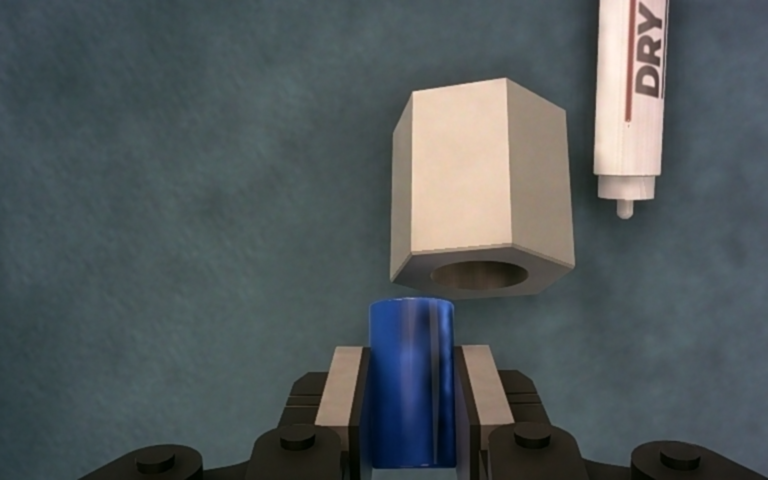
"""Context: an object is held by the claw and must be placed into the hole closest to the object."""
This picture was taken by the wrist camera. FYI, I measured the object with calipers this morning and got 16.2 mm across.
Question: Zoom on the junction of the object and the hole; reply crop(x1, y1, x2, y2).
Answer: crop(200, 90, 590, 480)
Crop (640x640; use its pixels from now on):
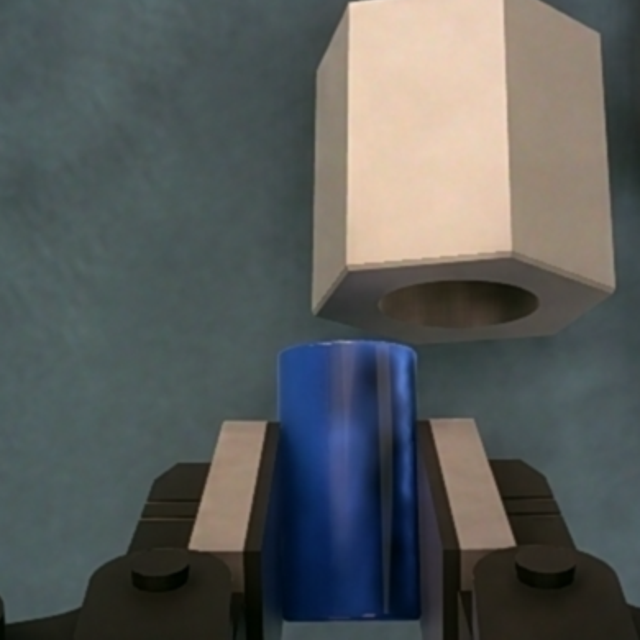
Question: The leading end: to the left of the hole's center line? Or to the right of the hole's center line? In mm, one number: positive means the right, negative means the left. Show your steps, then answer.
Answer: Leading end at [346, 353], hole at [458, 305]
Gap along the axis ≈ 6.1 mm
Pushed straight in, it lands at [347, 304]
Its miss has a component of 111.4 px to the left
Scale that way ≈ 8.46 px/mm
Offset = 111.4 / 8.46 = 13.2 mm
Answer: -13.2
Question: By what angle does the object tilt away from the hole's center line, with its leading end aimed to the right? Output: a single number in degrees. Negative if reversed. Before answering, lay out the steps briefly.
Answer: Leading end at [346, 353]
30 mm back along its center line: [351, 619]
If it were straight, that would be at [344, 618]
The difference has a component of 6.9 px to the right
At about 9.06 px/mm, that's 6.9 / 9.06 = 0.8 mm
Its rear end leans asin(0.8 / 30) = 2° that way, so its leading end points to the left
Answer: -2
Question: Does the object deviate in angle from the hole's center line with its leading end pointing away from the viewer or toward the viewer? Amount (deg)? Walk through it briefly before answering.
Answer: If it were straight, the object would be seen about 75° from end-on
It's seen about 79° from end-on
Its rear end leans 79 - 75 = 4° away from the viewer, so its leading end points toward the viewer
Answer: toward, 4°
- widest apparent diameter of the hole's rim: 162 px
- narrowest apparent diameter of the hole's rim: 48 px
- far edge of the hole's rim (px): [455, 327]
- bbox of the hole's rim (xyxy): [378, 280, 539, 327]
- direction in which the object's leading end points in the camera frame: [-0.01, -0.96, 0.27]
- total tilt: 4°
